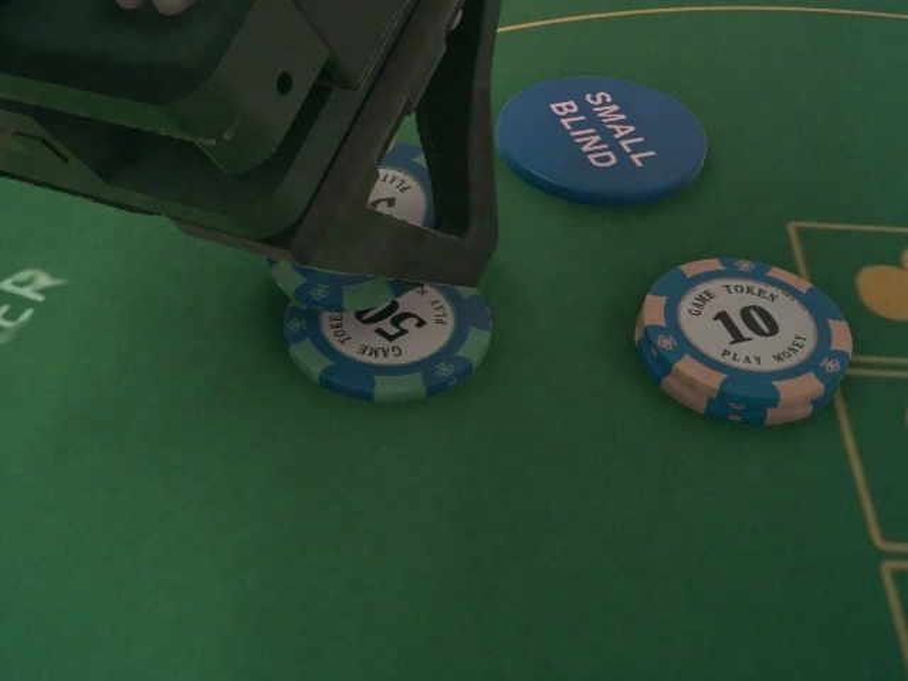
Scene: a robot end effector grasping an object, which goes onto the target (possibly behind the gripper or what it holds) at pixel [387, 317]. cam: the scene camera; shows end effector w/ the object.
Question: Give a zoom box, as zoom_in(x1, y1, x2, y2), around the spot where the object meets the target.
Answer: zoom_in(150, 110, 550, 510)
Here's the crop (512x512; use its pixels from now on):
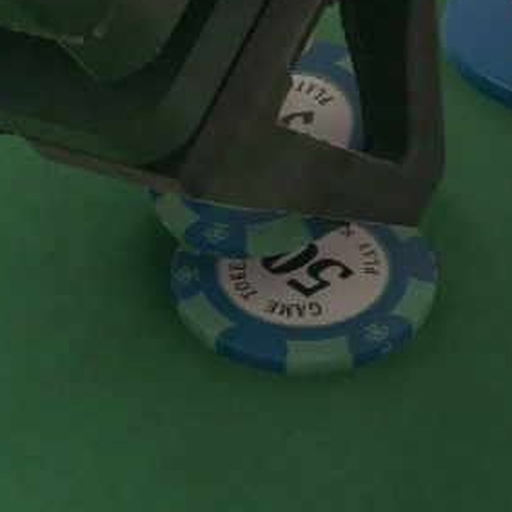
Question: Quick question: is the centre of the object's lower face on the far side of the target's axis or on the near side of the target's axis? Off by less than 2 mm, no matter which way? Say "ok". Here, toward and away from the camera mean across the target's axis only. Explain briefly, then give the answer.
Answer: Leading end at (277, 152), target at (303, 265)
Gap along the axis ≈ 12.8 mm
Pushed straight on, it lands at (278, 218)
Its miss has a component of 47.3 px to the far side
Scale that way ≈ 4.35 px/mm
Offset = 47.3 / 4.35 = 10.9 mm
Final answer: far side
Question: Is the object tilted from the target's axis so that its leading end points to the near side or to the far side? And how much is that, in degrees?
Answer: far side, 10 degrees
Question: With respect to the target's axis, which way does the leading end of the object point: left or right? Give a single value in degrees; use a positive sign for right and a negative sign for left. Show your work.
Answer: Leading end at (277, 152)
10 mm back along its center line: (253, 108)
If it were straight, that would be at (277, 98)
The difference has a component of 23.9 px left
At about 6.94 px/mm, that's 23.9 / 6.94 = 3.4 mm
Its top leans asin(3.4 / 10) = 20° that way, so its leading end points right
Final answer: 20
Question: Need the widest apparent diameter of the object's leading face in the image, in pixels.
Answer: 267 px
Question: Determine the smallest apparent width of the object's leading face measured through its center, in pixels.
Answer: 185 px
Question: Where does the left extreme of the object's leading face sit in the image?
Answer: (155, 183)
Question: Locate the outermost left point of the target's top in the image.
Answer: (169, 266)
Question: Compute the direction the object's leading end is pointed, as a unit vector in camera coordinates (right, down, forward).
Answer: [0.30, 0.56, 0.77]
